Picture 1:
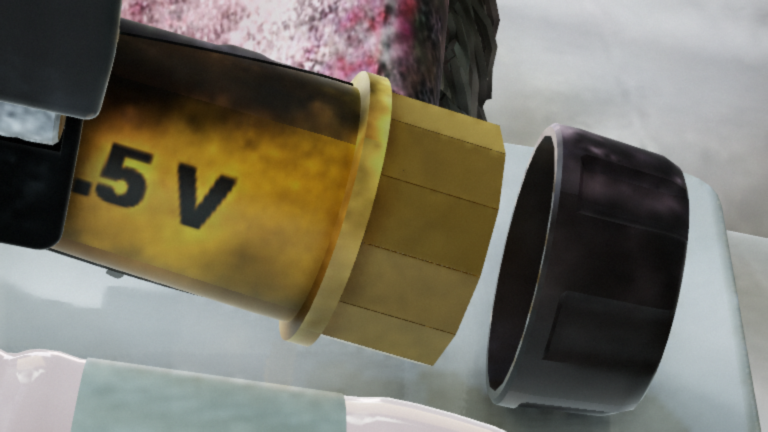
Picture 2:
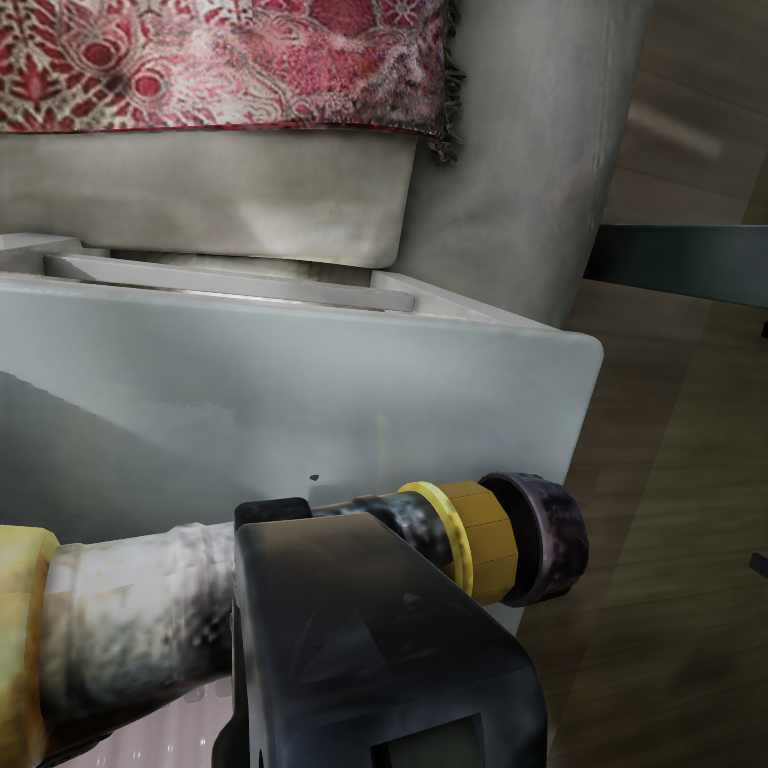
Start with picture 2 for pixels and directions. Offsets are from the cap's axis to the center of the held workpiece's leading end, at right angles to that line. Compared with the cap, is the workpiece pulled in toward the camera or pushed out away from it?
Pulled in
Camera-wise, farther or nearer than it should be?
Nearer
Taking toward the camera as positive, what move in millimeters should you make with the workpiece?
-1 mm
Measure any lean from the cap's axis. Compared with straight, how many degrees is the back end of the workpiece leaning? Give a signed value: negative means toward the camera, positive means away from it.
-4°
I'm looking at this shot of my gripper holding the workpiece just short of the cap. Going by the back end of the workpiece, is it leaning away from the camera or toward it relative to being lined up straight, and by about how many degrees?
Toward the camera, 4°
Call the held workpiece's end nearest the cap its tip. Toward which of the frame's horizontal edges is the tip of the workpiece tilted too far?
Toward the top edge
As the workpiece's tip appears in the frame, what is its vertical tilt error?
Tip tilted up
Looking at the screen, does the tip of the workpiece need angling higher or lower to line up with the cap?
Lower
